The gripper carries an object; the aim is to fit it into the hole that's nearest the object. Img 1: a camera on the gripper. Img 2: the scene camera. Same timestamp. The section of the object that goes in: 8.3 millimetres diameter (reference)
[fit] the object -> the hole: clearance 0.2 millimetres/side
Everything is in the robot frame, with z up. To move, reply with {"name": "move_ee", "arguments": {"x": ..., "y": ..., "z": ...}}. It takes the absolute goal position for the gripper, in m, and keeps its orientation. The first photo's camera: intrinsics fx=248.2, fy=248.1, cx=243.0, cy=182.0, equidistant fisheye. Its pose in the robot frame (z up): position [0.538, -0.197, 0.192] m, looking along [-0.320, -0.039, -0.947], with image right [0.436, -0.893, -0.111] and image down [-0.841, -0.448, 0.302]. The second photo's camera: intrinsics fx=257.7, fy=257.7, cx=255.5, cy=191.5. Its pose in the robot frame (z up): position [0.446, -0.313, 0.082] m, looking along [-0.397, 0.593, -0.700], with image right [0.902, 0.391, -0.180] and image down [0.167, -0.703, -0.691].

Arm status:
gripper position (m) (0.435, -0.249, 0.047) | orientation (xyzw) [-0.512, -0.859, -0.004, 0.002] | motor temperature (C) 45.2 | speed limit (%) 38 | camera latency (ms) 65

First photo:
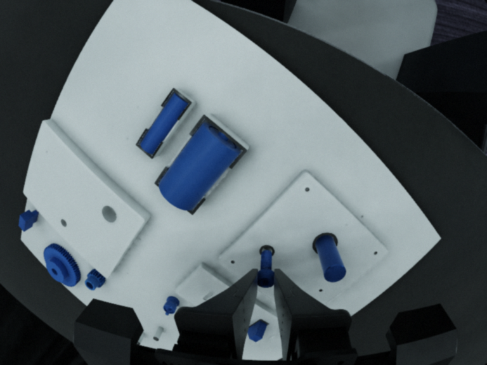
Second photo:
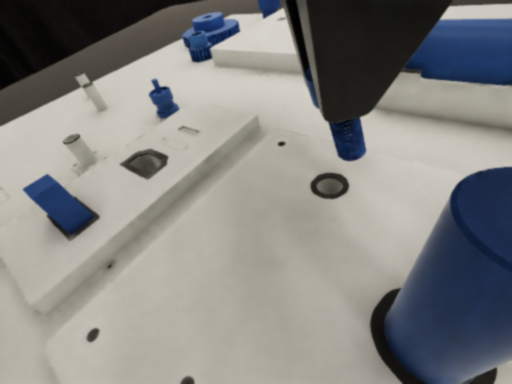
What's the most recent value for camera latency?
65 ms

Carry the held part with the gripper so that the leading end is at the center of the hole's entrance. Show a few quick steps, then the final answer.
Now at (0.435, -0.249, 0.047)
Move by (-0.006, -0.003, -0.013)
x: 0.435 - 0.006 = 0.429
y: -0.249 - 0.003 = -0.252
z: 0.047 - 0.013 = 0.034
So: {"name": "move_ee", "arguments": {"x": 0.429, "y": -0.252, "z": 0.034}}
